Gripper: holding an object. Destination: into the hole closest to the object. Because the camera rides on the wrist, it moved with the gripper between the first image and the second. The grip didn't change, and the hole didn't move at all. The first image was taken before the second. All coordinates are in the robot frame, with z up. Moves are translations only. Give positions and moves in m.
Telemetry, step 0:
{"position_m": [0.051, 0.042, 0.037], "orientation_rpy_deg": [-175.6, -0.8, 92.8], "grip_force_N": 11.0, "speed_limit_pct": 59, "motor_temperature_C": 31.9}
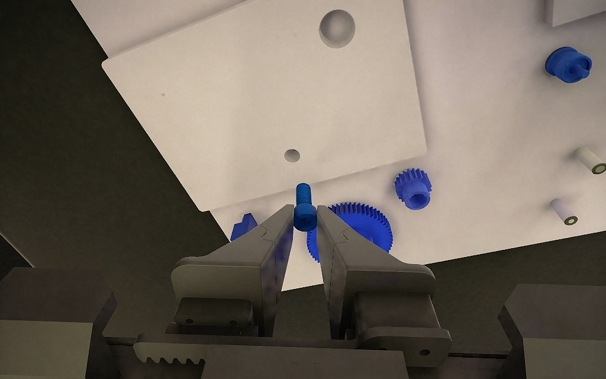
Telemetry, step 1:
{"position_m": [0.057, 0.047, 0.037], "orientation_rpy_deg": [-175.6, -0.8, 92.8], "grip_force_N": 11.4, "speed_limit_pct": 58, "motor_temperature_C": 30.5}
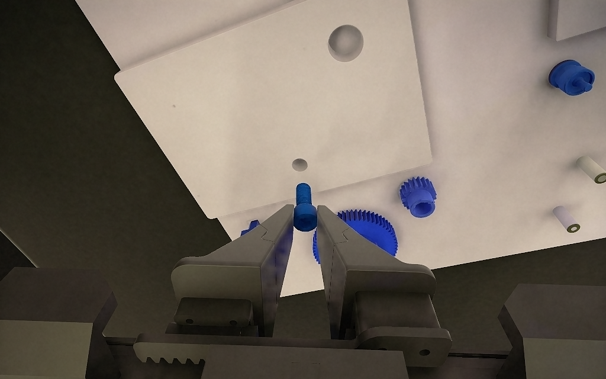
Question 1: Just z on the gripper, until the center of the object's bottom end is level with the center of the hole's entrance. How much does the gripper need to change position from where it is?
[0.000, 0.000, -0.021]
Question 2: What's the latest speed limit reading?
58%
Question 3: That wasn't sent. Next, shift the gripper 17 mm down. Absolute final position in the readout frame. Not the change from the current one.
[0.057, 0.047, 0.020]
